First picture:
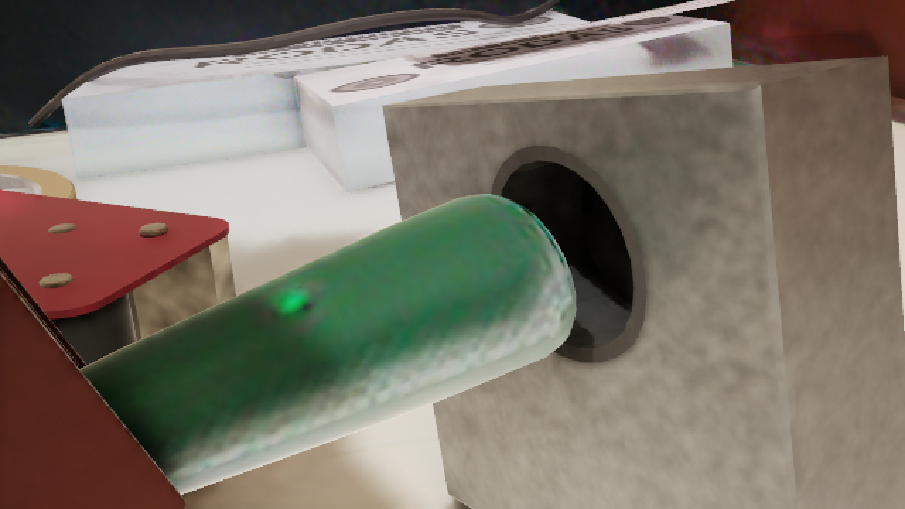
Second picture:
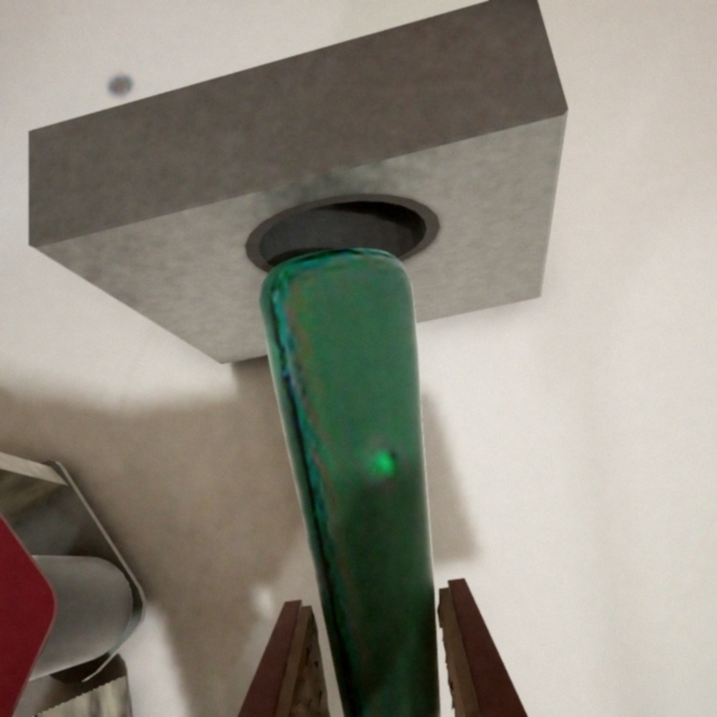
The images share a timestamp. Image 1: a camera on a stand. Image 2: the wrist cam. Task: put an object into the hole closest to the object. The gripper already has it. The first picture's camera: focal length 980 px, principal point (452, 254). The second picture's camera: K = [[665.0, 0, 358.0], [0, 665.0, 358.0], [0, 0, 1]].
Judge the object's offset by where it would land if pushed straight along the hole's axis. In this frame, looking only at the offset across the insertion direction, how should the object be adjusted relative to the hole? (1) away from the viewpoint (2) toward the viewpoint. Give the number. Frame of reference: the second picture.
2
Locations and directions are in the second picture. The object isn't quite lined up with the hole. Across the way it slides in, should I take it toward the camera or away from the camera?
toward
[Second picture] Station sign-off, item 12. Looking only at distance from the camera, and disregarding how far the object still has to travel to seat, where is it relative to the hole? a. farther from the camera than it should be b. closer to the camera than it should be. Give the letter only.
a
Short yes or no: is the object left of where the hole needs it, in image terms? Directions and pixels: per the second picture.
Yes
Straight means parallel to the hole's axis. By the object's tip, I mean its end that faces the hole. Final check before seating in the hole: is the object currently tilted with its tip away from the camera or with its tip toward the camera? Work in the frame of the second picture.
It is tilted with its tip 5° toward the camera.
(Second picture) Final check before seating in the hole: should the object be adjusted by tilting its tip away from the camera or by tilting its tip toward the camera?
It should be adjusted by tilting its tip 5° away from the camera.
